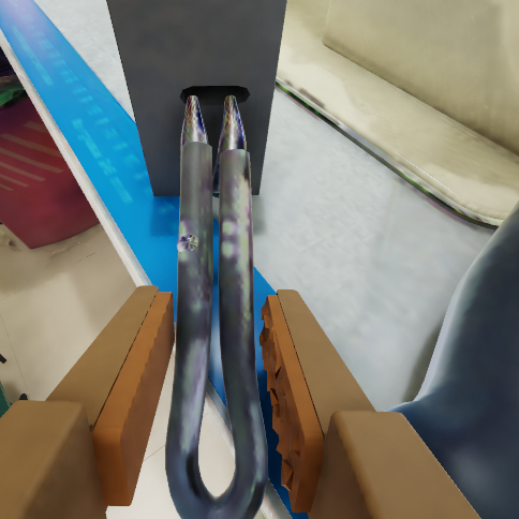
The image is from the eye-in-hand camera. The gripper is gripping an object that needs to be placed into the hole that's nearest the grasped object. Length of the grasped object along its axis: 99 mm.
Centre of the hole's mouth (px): (214, 96)
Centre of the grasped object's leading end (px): (211, 96)
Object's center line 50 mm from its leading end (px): (211, 282)
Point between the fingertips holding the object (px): (216, 317)
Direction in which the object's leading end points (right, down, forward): [-0.01, -0.97, 0.23]

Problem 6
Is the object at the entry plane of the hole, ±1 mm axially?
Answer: Yes
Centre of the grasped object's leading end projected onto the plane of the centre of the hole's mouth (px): (211, 94)
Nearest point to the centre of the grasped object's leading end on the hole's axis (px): (214, 97)

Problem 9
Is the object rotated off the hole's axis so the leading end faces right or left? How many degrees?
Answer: Right, 0.7°

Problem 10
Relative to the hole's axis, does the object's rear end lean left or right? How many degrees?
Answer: Left, 0.7°

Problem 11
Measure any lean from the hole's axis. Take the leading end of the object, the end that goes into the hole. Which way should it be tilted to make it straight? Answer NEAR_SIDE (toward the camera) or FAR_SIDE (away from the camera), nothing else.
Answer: FAR_SIDE

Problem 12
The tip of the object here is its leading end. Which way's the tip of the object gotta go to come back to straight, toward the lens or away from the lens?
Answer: Away

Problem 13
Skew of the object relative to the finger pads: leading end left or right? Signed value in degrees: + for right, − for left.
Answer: -2.1
